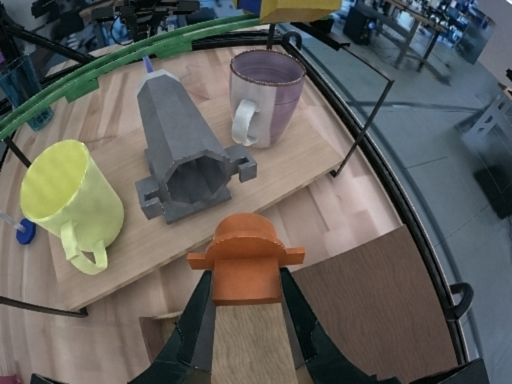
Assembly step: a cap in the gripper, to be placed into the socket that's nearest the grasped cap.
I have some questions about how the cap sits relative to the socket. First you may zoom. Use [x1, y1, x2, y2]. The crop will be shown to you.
[120, 160, 330, 370]
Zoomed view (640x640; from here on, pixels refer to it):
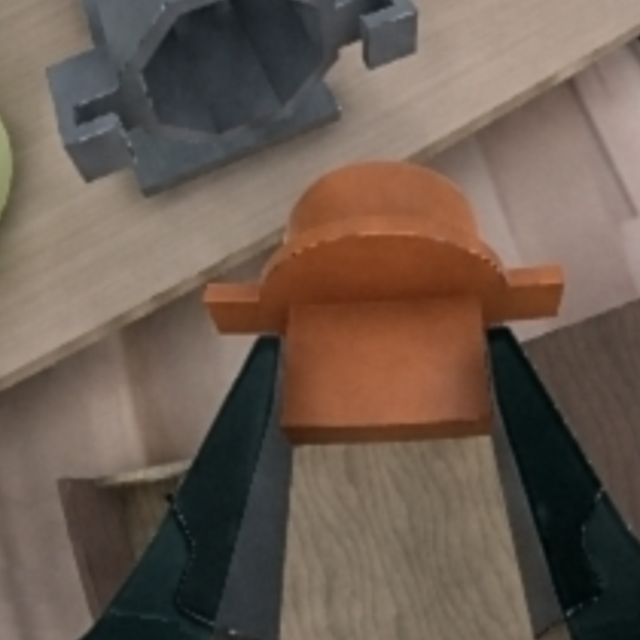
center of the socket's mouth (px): (236, 66)
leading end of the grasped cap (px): (382, 222)
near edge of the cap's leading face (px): (364, 159)
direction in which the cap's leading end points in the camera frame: [-0.05, -0.63, 0.78]
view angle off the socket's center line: 48.9°
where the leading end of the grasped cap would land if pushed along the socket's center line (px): (303, 82)
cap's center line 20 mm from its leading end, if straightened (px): (430, 305)
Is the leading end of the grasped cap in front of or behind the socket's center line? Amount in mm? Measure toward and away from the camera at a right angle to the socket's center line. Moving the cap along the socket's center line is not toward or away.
15.9 mm behind
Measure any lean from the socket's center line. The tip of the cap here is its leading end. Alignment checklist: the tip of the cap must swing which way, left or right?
left
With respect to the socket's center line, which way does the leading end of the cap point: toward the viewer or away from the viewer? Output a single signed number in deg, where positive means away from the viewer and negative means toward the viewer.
+19.1
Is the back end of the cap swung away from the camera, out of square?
No
